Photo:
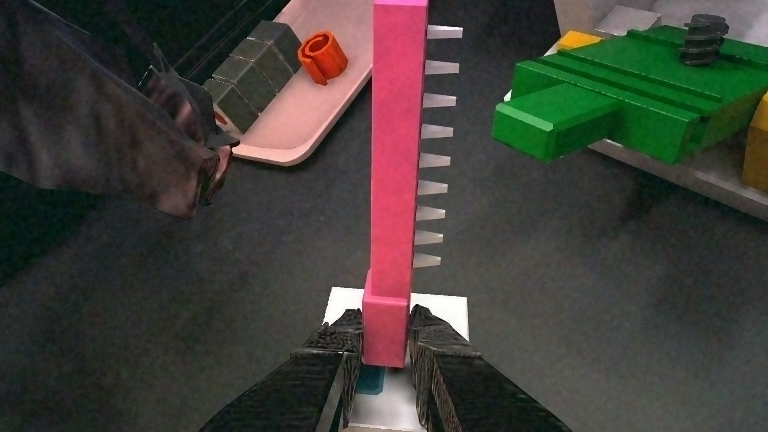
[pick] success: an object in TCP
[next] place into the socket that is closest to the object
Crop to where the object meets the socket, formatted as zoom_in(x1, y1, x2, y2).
zoom_in(320, 182, 570, 432)
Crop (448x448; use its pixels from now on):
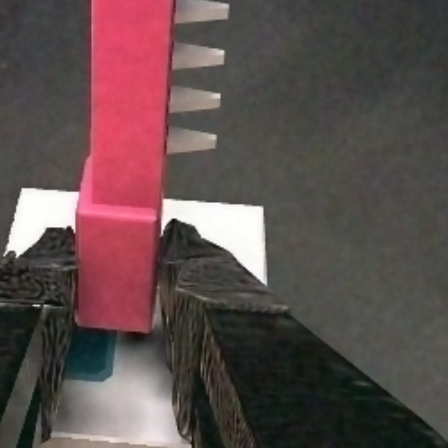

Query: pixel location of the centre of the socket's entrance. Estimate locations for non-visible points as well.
[63, 327]

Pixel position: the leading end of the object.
[118, 300]

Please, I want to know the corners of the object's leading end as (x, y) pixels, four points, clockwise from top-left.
[86, 265], [158, 271], [152, 337], [74, 330]

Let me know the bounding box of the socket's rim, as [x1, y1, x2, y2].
[7, 285, 114, 375]

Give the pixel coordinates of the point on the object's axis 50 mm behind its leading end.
[126, 29]

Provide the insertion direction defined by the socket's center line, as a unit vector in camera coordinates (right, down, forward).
[-0.02, 0.83, 0.56]

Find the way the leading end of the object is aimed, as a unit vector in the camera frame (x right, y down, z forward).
[-0.02, 0.84, 0.54]

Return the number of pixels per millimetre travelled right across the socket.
5.9

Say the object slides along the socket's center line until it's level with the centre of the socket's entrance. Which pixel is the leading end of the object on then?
[116, 349]

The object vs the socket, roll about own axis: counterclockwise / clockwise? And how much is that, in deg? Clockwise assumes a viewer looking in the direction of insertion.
Clockwise, 1 degree

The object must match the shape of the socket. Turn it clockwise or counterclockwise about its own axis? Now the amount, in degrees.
Counterclockwise, 1 degree

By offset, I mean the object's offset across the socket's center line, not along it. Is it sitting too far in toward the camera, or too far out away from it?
Too far in toward the camera

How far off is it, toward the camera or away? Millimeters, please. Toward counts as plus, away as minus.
+4.4 mm

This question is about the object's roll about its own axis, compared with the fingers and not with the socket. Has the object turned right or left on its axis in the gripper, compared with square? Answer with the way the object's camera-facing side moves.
Left

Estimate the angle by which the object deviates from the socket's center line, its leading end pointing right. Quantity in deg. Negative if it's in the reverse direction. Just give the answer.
0
